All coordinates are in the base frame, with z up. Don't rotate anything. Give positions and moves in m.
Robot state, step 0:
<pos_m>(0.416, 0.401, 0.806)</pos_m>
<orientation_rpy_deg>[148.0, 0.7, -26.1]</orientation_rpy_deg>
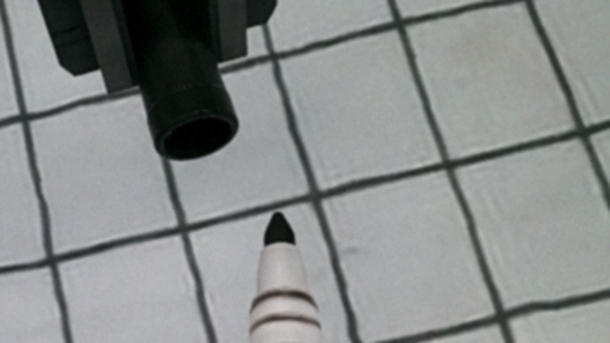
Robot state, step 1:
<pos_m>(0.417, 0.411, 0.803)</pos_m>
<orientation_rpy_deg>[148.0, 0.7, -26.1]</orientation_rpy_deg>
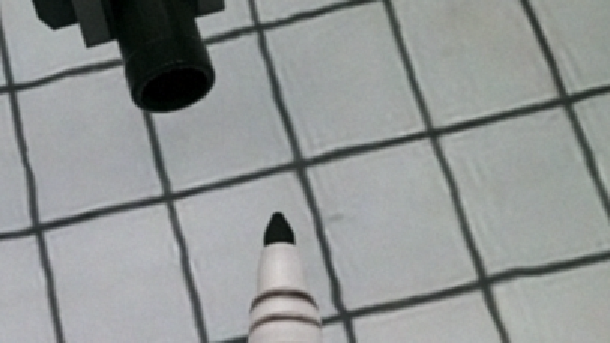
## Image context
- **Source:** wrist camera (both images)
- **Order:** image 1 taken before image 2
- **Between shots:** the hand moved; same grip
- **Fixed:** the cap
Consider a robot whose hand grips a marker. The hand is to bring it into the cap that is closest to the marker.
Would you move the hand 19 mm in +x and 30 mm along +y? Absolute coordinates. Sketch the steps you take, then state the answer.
Now at (0.417, 0.411, 0.803)
Move by (0.019, 0.030, 0.000)
x: 0.417 + 0.019 = 0.436
y: 0.411 + 0.030 = 0.441
z: 0.803 + 0.000 = 0.803
Answer: (0.436, 0.441, 0.803)

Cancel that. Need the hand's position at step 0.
(0.416, 0.401, 0.806)
